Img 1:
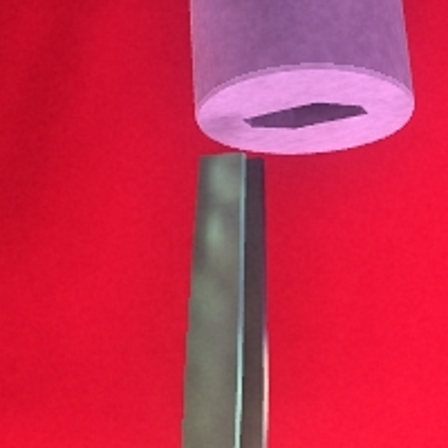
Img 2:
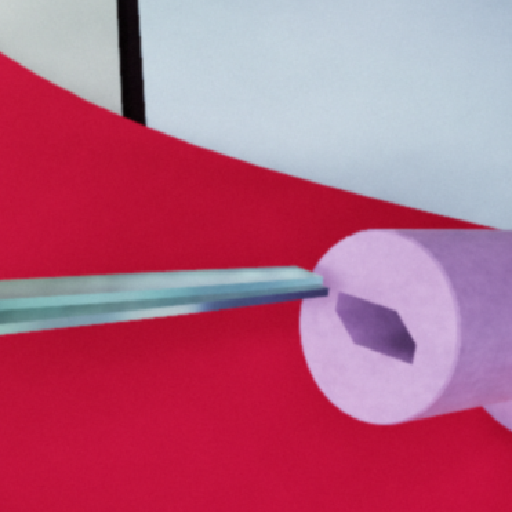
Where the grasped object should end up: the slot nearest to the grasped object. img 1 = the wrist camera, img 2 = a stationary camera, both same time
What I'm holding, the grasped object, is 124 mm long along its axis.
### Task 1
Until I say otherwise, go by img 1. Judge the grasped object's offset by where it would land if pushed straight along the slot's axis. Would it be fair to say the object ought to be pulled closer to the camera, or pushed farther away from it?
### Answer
pushed
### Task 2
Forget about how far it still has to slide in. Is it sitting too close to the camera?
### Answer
Yes
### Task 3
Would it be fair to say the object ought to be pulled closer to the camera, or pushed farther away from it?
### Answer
pushed
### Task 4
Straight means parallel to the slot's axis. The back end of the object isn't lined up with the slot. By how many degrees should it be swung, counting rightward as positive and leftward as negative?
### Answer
+5°
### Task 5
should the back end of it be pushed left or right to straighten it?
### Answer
right
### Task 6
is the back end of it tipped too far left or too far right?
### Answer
left
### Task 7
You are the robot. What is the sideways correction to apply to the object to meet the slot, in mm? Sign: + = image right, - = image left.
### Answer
+8 mm
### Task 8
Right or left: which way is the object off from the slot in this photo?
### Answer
It's off to the left.
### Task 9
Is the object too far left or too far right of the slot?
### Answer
left
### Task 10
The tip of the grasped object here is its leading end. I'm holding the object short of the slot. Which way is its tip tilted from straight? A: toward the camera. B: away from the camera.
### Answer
A
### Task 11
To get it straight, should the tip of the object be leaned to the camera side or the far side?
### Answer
Lean it 7° to the far side.
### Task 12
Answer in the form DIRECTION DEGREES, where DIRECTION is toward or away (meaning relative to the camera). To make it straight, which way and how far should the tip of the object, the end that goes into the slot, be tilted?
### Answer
away 7
